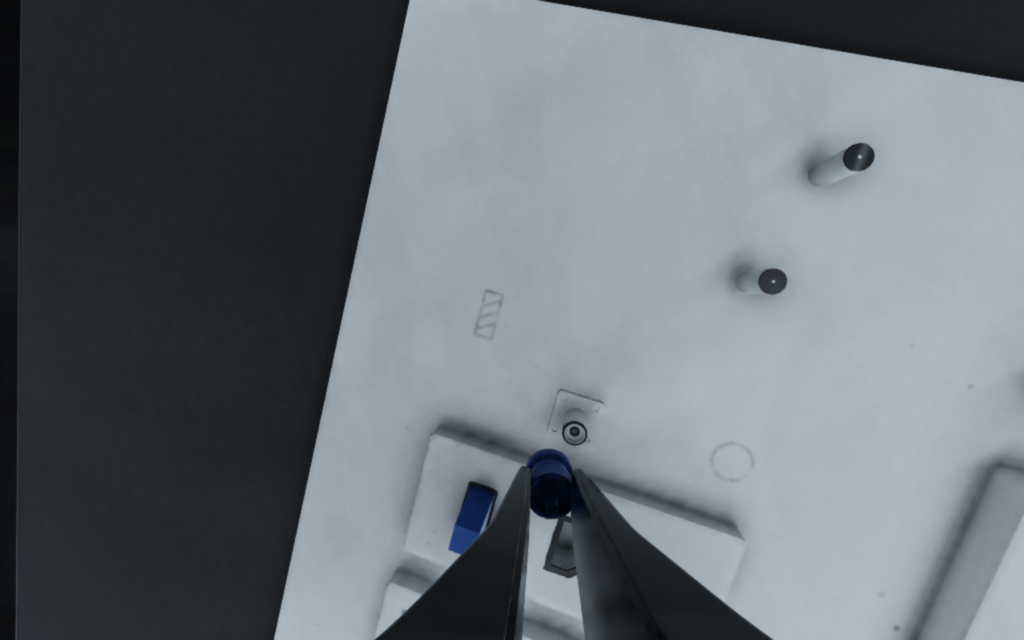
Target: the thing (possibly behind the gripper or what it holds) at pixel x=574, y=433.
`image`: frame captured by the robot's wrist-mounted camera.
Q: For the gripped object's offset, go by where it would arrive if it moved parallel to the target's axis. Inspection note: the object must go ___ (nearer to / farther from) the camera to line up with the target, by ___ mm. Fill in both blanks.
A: Nearer to, 7.2 mm

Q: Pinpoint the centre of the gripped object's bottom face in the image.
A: (548, 470)

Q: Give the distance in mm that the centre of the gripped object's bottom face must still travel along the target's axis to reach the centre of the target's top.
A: 14.4 mm

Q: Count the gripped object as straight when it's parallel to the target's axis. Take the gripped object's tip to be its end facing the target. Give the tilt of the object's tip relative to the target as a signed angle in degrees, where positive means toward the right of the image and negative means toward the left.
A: -7.4°

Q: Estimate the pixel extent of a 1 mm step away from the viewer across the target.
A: 2.9

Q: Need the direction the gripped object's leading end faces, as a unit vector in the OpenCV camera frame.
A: [0.05, -0.11, 0.99]

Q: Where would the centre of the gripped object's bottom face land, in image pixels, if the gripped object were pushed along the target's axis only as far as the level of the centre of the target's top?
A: (552, 451)
